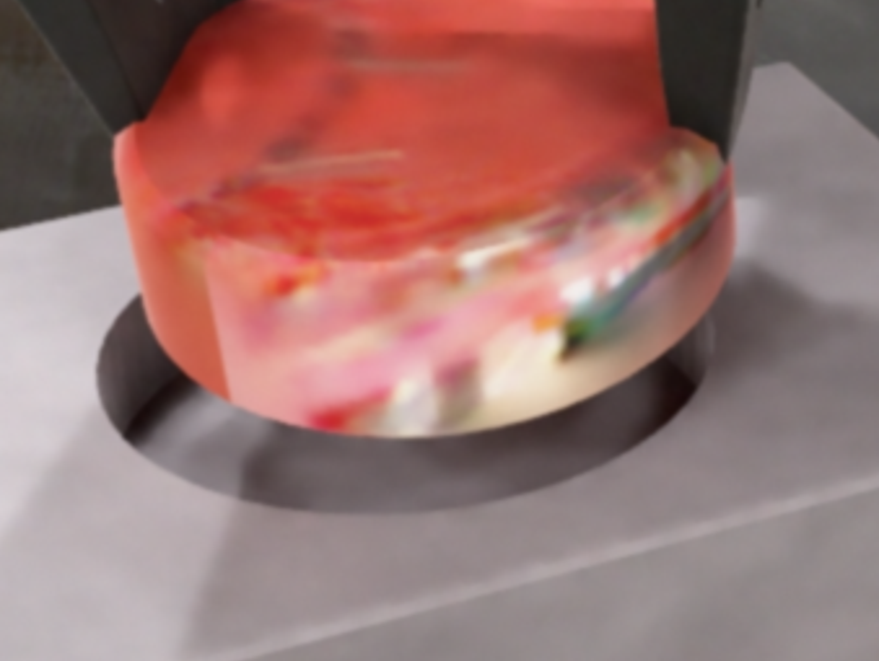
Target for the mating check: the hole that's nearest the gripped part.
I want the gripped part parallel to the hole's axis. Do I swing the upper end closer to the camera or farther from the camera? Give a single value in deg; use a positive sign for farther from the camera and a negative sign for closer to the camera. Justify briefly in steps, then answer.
If it were straight, the gripped part would be seen about 61° from end-on
It's seen about 54° from end-on
Its upper end leans 61 - 54 = 7° closer to the camera, so its lower end points farther from the camera
=> 7

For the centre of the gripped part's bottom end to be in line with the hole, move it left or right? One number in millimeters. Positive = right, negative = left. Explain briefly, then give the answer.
Lower end at (440, 261), hole at (405, 341)
Gap along the axis ≈ 6.2 mm
Pushed straight in, it lands at (445, 322)
Its miss has a component of 40.8 px right
Scale that way ≈ 11.27 px/mm
Offset = 40.8 / 11.27 = 3.6 mm
=> -3.6

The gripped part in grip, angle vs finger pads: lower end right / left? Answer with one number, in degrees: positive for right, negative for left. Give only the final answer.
1

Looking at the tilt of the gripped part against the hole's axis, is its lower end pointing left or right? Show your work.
Lower end at (440, 261)
10 mm back along its center line: (427, 168)
If it were straight, that would be at (433, 160)
The difference has a component of 6.3 px left
At about 11.58 px/mm, that's 6.3 / 11.58 = 0.5 mm
Its upper end leans asin(0.5 / 10) = 3° that way, so its lower end points right
=> Right

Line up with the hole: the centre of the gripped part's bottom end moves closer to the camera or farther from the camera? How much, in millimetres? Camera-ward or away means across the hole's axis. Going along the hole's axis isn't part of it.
Closer, 2.8 mm
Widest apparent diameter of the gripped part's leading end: 580 px
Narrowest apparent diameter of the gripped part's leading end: 343 px
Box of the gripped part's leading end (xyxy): [152, 100, 730, 451]
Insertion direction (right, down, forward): [0.04, 0.88, 0.47]
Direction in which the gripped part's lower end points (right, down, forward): [0.09, 0.81, 0.58]
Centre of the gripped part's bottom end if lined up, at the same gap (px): (400, 279)
